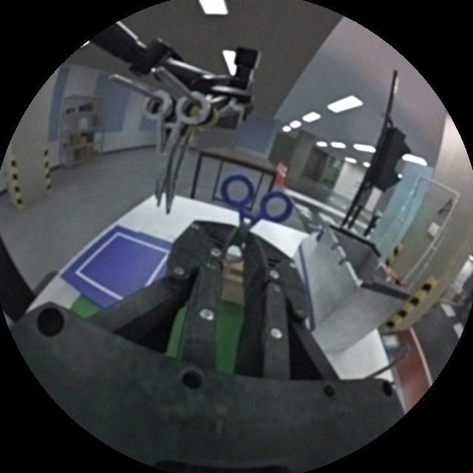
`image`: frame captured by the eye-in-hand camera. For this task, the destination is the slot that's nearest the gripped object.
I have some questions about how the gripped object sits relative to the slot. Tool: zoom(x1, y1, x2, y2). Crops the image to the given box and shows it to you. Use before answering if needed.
zoom(160, 170, 300, 310)
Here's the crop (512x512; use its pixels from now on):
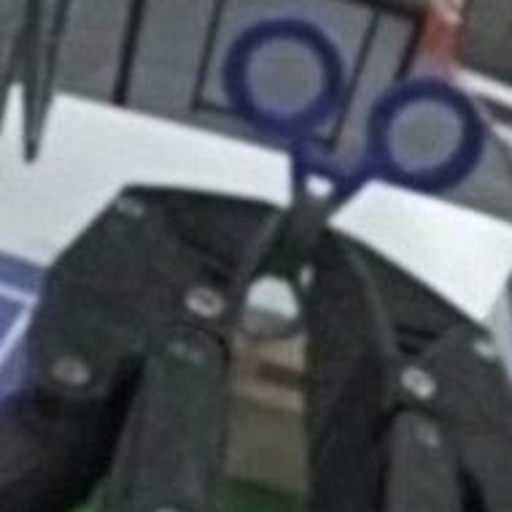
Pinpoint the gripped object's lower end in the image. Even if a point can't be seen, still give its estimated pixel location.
[251, 339]
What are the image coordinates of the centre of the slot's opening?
[307, 382]
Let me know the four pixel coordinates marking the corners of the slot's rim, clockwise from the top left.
[260, 358], [355, 384], [355, 407], [255, 380]
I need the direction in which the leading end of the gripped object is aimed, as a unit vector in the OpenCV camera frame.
[-0.36, 0.81, 0.46]
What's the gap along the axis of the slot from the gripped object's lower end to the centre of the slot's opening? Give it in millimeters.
3.7 mm
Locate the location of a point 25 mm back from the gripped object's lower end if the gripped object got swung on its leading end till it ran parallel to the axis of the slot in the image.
[274, 265]
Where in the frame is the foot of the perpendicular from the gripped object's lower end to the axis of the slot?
[311, 373]
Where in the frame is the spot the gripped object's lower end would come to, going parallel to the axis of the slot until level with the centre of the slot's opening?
[248, 349]
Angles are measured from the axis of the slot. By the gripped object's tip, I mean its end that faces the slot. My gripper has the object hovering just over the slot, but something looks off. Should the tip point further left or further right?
Further right.
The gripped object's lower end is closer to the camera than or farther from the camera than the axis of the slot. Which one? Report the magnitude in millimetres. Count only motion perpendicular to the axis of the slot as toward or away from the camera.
4.3 mm farther
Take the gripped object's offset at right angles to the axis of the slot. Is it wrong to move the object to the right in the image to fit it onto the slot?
No
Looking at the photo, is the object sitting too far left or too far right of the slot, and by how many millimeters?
Too far left, 18.1 mm
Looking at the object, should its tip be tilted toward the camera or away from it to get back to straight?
away
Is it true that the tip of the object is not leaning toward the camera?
No
